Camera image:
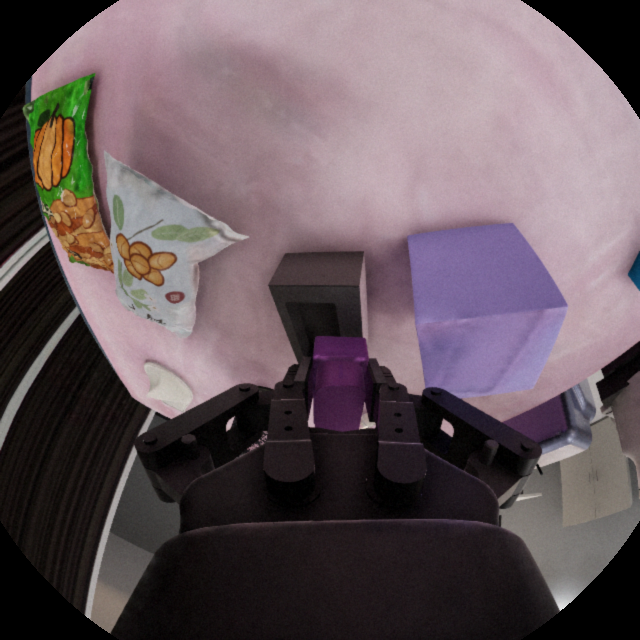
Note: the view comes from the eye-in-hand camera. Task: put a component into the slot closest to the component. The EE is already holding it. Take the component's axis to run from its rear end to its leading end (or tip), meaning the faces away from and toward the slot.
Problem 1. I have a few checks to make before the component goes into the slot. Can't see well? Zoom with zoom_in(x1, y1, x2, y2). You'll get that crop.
zoom_in(230, 260, 430, 460)
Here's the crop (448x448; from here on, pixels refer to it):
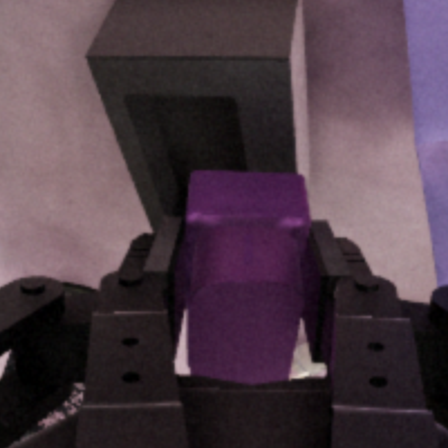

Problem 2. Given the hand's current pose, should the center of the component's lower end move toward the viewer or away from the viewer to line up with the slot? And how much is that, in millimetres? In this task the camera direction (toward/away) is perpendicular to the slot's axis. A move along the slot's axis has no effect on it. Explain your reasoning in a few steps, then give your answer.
Leading end at x=241, y=259, slot at x=197, y=172
Gap along the axis ≈ 20.6 mm
Pushed straight in, it lands at x=252, y=202
Its miss has a component of 17.3 px away from the viewer
Scale that way ≈ 1.93 px/mm
Offset = 17.3 / 1.93 = 9.0 mm
Final answer: Toward, 9.0 mm

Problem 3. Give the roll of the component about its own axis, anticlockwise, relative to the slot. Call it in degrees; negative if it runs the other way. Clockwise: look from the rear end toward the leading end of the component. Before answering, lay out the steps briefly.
Across its leading end, its midline runs from x=190, y=257 to x=293, y=260
Matched to the slot, that would run from x=190, y=262 to x=293, y=255
So it's rolled about 8° clockwise
Final answer: -8

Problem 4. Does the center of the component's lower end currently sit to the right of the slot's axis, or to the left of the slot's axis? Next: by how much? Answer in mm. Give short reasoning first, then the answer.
Leading end at x=241, y=259, slot at x=197, y=172
Gap along the axis ≈ 20.6 mm
Pushed straight in, it lands at x=252, y=202
Its miss has a component of 60.4 px to the right
Scale that way ≈ 3.28 px/mm
Offset = 60.4 / 3.28 = 18.4 mm
Final answer: Right, 18.4 mm

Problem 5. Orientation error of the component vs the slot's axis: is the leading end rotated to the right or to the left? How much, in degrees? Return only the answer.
Left, 6 deg

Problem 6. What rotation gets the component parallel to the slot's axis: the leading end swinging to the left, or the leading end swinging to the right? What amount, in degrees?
Right, 6 deg

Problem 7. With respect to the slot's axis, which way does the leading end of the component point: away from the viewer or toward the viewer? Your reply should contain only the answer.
Away

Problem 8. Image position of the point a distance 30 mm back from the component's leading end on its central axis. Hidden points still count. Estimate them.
x=241, y=339

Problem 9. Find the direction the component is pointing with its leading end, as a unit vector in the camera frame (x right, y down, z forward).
[0.05, -0.52, 0.85]

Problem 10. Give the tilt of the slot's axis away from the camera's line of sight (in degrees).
53 deg

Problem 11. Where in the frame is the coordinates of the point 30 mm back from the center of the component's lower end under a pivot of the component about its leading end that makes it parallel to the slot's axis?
x=223, y=354

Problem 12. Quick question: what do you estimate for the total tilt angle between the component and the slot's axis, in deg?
19 deg
